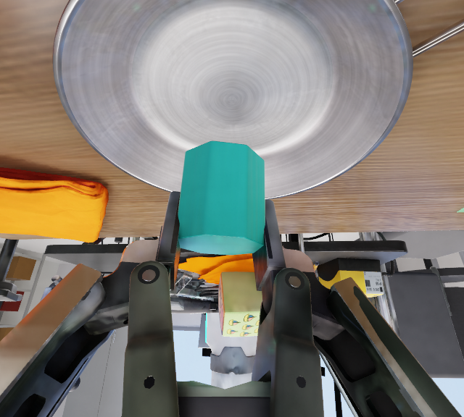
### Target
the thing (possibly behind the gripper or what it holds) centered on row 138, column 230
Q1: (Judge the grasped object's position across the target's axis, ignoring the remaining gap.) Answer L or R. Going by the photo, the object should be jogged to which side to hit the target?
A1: R
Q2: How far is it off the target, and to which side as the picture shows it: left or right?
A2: 2.6 mm to the left
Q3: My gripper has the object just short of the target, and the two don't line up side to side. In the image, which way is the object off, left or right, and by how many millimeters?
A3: Left, 2.6 mm
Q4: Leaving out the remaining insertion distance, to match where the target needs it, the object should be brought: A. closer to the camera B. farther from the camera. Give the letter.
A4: A
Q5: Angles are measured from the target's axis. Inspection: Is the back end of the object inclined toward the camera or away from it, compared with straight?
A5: The back end is inclined 3.0° away from the camera.
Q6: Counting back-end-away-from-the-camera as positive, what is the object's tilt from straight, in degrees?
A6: 3.0 degrees
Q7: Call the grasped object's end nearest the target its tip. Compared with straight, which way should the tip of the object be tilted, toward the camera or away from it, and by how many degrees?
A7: Away from the camera, 3.0°
